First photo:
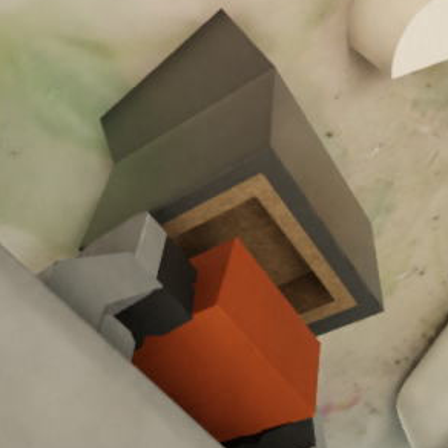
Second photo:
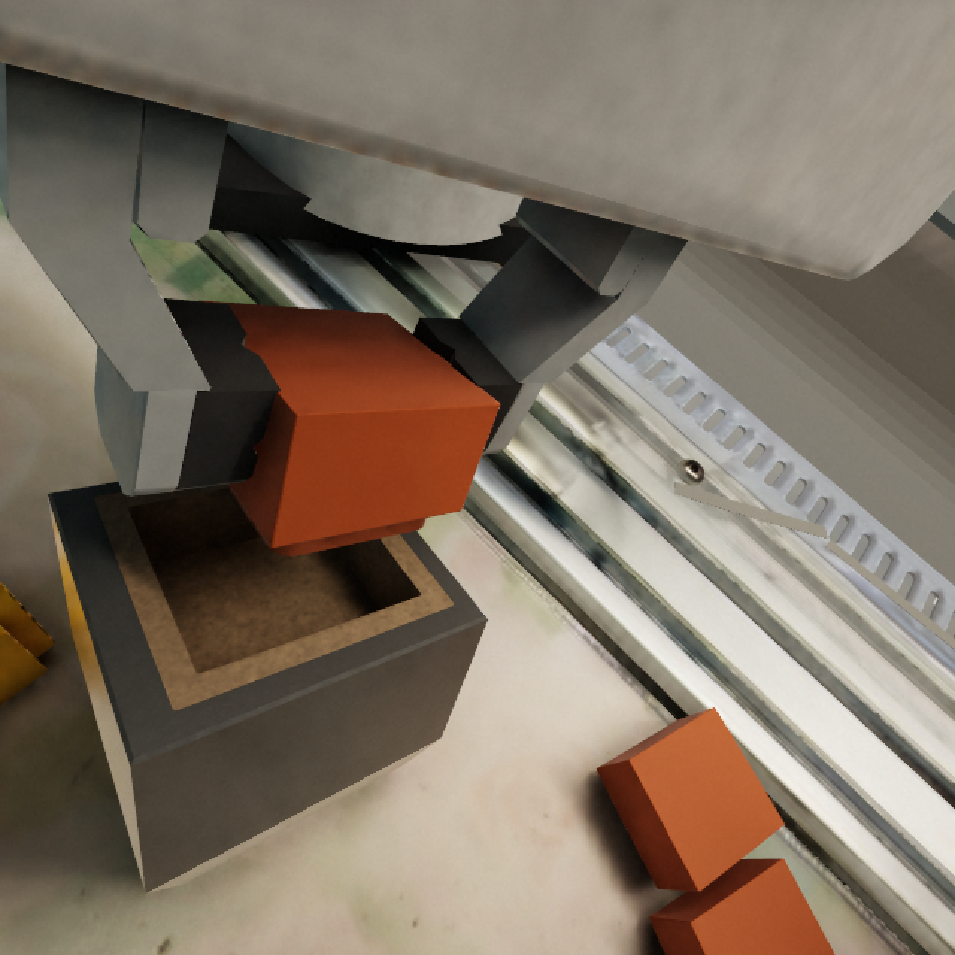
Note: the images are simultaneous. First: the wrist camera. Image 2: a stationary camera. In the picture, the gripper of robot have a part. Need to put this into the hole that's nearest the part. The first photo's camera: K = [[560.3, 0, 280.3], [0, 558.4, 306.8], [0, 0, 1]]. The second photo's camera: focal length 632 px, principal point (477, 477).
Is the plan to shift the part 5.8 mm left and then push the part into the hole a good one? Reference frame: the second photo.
Not yet. Swing the part's tail end 4 deg left and 5 deg toward the camera, pivoting on its leading end. Then make that move, and slide it straight in.
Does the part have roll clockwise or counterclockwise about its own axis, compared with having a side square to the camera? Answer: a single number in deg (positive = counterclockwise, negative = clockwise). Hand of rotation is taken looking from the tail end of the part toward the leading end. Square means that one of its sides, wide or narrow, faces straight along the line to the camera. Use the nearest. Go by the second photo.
34
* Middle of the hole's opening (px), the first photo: (234, 281)
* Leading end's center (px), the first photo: (223, 304)
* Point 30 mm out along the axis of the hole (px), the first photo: (222, 382)
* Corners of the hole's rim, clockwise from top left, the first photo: (126, 261), (255, 195), (335, 300), (217, 347)
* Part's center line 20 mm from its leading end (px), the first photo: (204, 373)
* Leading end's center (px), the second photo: (319, 492)
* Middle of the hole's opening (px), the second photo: (275, 551)
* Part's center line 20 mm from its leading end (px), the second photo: (345, 380)
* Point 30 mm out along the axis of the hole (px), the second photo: (289, 399)
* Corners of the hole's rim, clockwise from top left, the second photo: (127, 507), (327, 469), (422, 595), (197, 674)
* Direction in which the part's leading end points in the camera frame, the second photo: [-0.31, 0.82, 0.48]
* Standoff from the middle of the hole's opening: 13.3 mm
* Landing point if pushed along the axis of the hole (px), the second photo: (311, 552)
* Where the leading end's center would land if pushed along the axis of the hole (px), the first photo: (229, 263)
